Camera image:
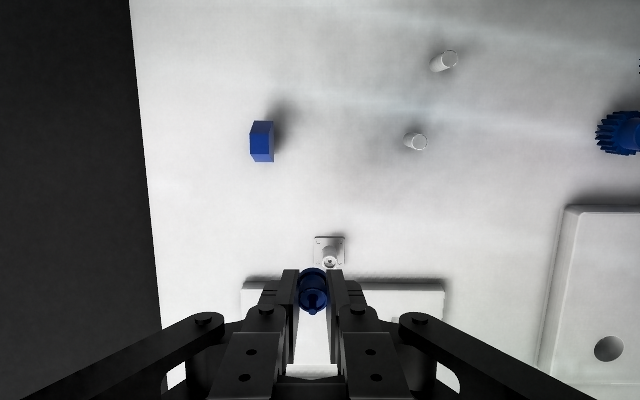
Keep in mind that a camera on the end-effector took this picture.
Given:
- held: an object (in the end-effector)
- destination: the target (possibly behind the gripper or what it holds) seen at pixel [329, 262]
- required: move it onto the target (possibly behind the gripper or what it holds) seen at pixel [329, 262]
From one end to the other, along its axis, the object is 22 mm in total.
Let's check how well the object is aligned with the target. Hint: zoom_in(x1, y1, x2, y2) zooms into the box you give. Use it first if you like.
zoom_in(260, 220, 370, 330)
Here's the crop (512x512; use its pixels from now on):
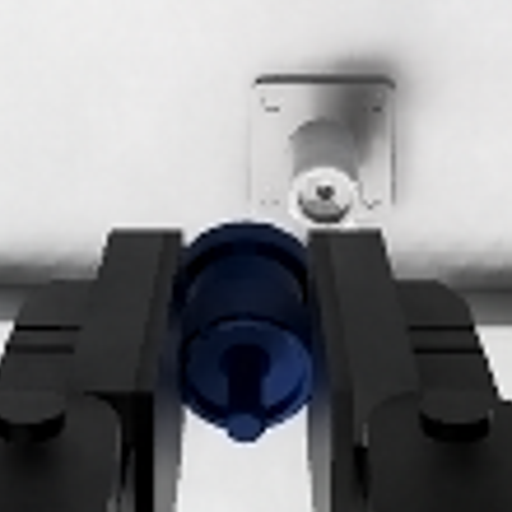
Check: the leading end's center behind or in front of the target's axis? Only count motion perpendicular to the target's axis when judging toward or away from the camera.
In front
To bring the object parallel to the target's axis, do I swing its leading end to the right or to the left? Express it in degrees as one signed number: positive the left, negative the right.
-1
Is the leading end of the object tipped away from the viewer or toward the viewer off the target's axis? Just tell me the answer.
Toward
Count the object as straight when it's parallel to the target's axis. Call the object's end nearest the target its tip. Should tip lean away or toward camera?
away
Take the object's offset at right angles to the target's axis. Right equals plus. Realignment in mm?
8.6 mm
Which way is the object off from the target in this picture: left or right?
left
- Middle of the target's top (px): [325, 199]
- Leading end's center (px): [245, 279]
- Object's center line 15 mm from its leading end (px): [245, 378]
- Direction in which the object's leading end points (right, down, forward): [-0.02, -0.39, 0.92]
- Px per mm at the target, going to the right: 8.8
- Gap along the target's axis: 26.7 mm
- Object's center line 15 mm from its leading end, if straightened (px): [243, 354]
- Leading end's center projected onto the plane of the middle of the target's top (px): [249, 174]
